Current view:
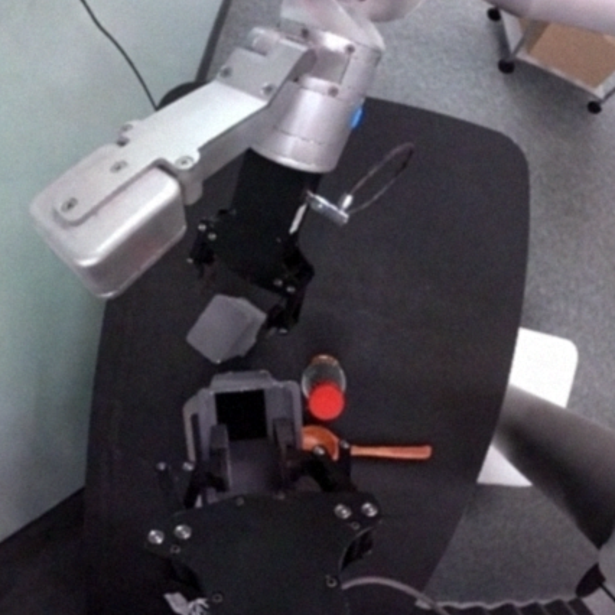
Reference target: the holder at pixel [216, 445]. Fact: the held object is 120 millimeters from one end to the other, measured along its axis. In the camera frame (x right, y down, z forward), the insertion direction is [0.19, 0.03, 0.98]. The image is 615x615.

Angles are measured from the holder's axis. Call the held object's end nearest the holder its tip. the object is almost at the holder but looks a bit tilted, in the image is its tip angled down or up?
its tip is angled down.

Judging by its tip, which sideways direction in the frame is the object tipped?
Left

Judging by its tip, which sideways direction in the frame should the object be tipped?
Right

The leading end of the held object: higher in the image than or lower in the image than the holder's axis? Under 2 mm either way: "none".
Higher

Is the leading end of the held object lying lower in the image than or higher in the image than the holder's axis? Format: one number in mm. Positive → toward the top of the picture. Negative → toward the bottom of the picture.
41.3

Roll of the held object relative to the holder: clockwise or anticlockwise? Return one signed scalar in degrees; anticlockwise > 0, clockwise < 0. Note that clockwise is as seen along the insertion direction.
0.0
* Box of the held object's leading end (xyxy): [211, 370, 268, 442]
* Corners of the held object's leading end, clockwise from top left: [211, 374], [263, 370], [268, 438], [217, 442]
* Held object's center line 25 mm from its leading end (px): [242, 412]
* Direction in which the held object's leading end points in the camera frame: [-0.07, 0.11, 0.99]
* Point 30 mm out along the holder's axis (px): [206, 457]

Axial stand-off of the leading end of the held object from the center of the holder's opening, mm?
Can't tell exactly from this far: about 0 to 19 mm. A closer look would settle it.
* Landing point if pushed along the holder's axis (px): [243, 403]
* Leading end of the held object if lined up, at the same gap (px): [212, 450]
